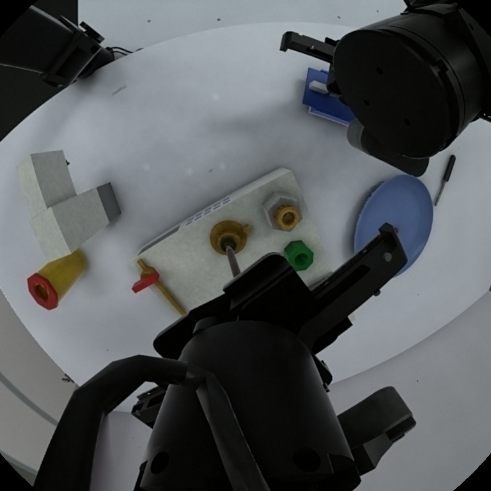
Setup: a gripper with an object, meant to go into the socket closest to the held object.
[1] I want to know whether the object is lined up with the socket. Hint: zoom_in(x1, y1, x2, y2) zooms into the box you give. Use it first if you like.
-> zoom_in(160, 200, 260, 300)
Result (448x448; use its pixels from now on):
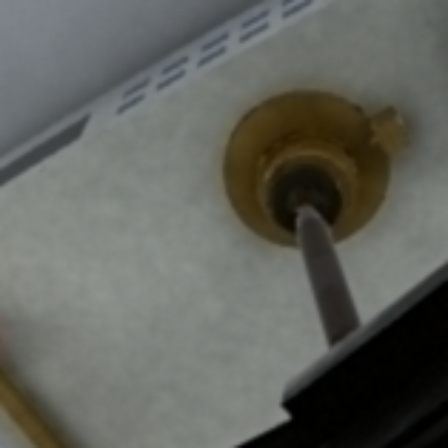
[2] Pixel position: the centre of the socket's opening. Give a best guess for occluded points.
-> [305, 205]
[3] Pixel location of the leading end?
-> [305, 211]
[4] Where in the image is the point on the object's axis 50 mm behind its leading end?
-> [341, 324]
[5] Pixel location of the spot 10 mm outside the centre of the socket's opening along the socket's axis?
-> [306, 223]
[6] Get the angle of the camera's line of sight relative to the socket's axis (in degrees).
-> 24 degrees
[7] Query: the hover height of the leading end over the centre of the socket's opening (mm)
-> 2 mm
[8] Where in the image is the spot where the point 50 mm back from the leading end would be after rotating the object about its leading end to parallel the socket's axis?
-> [314, 319]
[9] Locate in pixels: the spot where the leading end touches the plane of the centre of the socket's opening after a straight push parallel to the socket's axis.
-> [305, 207]
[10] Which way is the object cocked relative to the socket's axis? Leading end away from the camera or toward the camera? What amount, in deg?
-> toward, 2 degrees
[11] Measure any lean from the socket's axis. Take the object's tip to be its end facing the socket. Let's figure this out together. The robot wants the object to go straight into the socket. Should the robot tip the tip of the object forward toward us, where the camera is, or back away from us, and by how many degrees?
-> Back away from us, 2 degrees.
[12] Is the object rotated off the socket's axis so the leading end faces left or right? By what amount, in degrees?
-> left, 6 degrees
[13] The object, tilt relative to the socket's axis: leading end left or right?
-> left
